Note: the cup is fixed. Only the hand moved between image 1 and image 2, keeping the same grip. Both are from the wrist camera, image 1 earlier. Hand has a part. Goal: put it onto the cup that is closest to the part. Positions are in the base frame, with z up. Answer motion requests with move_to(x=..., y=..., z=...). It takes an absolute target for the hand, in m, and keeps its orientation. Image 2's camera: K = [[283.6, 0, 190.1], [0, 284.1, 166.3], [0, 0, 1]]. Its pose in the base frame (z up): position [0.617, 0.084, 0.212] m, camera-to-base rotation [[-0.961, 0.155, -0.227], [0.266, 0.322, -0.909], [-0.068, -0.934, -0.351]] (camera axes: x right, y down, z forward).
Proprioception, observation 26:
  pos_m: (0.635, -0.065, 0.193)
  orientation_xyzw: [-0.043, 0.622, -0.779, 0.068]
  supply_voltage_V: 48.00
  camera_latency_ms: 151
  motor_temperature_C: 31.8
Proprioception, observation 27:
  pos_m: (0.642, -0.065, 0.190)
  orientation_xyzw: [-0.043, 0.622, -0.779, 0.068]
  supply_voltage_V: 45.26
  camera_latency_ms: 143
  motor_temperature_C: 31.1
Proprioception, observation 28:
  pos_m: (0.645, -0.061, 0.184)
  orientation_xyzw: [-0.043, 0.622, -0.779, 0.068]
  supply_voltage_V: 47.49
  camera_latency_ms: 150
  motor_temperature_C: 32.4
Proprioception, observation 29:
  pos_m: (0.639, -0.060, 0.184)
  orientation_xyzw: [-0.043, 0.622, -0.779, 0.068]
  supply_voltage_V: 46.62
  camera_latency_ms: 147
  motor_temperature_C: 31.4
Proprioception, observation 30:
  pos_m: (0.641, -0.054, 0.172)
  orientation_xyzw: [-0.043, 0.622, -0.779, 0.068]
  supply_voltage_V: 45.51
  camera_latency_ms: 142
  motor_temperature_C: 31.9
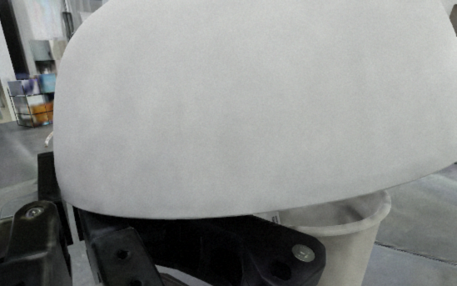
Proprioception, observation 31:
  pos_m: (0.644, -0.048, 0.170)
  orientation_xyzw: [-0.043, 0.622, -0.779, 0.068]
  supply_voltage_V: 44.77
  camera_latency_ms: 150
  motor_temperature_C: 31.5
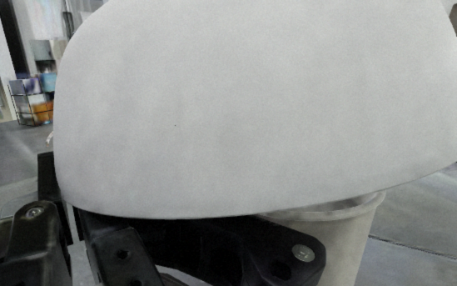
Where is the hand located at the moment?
(0.644, -0.048, 0.170)

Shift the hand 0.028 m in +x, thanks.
move_to(x=0.672, y=-0.048, z=0.170)
